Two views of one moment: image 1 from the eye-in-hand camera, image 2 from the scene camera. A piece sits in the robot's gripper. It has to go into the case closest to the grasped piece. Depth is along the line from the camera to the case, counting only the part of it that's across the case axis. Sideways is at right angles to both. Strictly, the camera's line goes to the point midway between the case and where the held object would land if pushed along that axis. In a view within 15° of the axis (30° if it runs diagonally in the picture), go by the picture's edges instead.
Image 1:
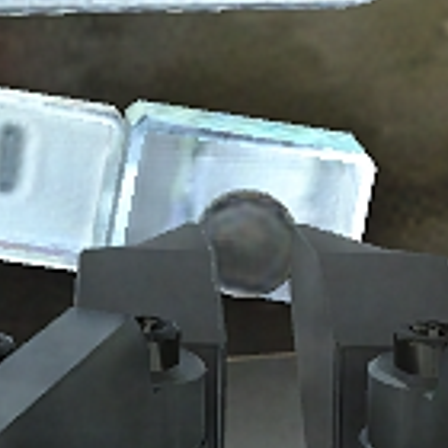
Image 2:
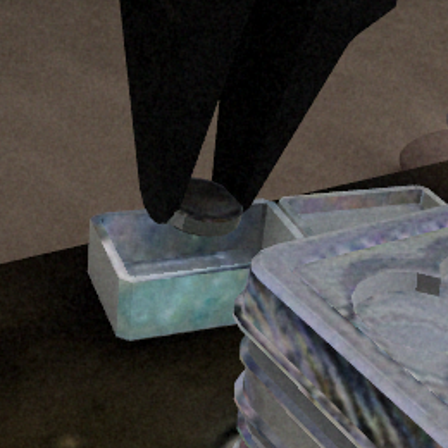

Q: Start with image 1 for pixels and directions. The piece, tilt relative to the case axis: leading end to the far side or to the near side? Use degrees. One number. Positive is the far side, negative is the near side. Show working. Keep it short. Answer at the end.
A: Leading end at (245, 239)
10 mm back along its center line: (250, 259)
If it were straight, that would be at (260, 269)
The difference has a component of 12.7 px to the near side
At about 9.15 px/mm, that's 12.7 / 9.15 = 1.4 mm
Its tail end leans asin(1.4 / 10) = 8° that way, so its leading end points to the far side
So: 8
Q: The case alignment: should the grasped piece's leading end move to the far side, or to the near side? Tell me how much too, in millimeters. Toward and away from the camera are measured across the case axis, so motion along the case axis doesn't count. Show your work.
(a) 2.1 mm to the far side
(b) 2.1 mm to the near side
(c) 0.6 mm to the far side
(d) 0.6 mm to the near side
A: Image 1: leading end at (245, 239), case at (241, 214)
Image 2: leading end at (196, 216), case at (205, 236)
Let g be the gap along the axis, d the offset away from image 1's camera, and s the offset to the right in image 1
s ≈ -0.8 mm
In image 1 it looks 2.6 mm out along the axis: 0.33 g + 0.95 d + 0.01 s = 2.6
In image 2 it looks 2.5 mm out along the axis: 0.87 g + 0.25 d - 0.42 s = 2.5
Solving: g = 1.9 mm, d = 2.1 mm
So: b
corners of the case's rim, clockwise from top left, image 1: (144, 130), (364, 164), (337, 298), (119, 265)
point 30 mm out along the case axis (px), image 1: (288, 307)
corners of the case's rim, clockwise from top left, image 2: (99, 217), (266, 202), (311, 255), (129, 277)
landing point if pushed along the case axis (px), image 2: (195, 229)
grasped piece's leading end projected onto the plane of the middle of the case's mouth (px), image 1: (243, 234)
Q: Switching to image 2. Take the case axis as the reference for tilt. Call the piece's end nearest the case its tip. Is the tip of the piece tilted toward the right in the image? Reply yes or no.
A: no
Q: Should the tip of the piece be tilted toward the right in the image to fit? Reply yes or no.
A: yes
